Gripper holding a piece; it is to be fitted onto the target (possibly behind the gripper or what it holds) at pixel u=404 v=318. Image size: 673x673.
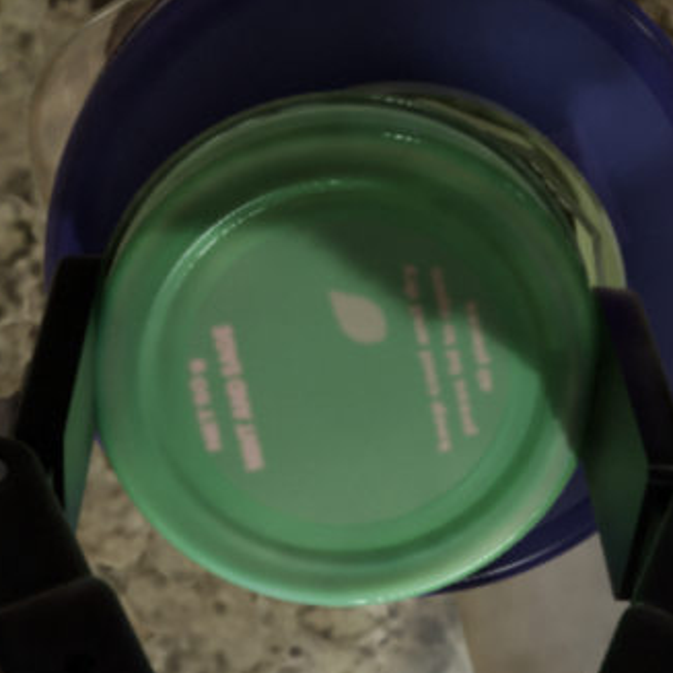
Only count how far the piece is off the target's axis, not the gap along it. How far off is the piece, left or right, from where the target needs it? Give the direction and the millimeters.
9 mm left
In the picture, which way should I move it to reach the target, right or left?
right
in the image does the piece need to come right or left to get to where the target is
right
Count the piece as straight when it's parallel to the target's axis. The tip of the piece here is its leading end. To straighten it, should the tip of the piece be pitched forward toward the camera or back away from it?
The tip should be pitched back away from the camera.
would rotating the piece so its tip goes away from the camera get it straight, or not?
yes
